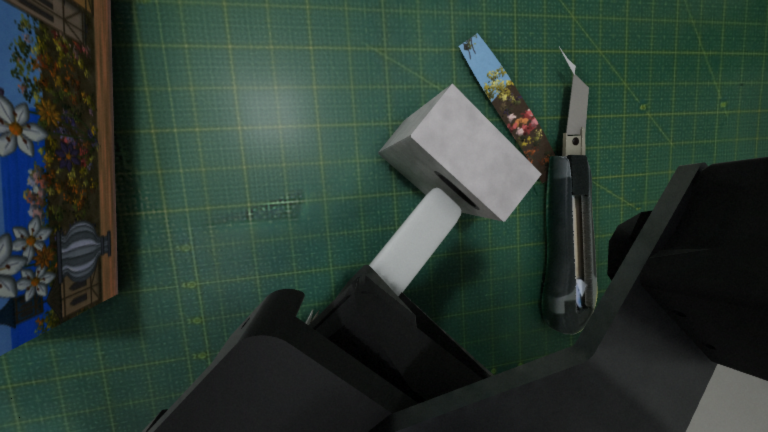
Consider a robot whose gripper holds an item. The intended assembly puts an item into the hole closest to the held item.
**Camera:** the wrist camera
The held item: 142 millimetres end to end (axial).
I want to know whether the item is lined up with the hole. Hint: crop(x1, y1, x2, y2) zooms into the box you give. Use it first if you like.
crop(370, 130, 530, 290)
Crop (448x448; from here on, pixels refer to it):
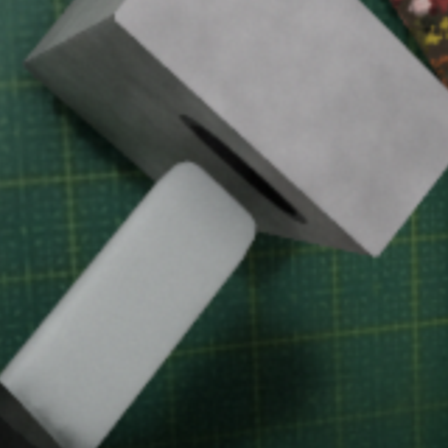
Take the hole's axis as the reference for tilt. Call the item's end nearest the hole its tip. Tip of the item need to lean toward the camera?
Yes
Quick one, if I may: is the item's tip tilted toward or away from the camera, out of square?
Away
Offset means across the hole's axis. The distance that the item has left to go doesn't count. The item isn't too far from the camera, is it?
Yes, it is.
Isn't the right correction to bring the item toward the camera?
Yes
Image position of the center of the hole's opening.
(244, 170)
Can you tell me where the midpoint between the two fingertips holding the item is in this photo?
(20, 441)
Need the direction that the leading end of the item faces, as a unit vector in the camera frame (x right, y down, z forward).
[0.63, -0.77, 0.12]
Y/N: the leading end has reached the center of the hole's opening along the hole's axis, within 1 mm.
no
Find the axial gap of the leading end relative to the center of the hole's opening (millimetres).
3.5 mm
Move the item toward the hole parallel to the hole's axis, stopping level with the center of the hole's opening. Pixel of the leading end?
(235, 176)
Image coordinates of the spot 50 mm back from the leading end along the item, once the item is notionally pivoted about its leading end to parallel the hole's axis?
(67, 389)
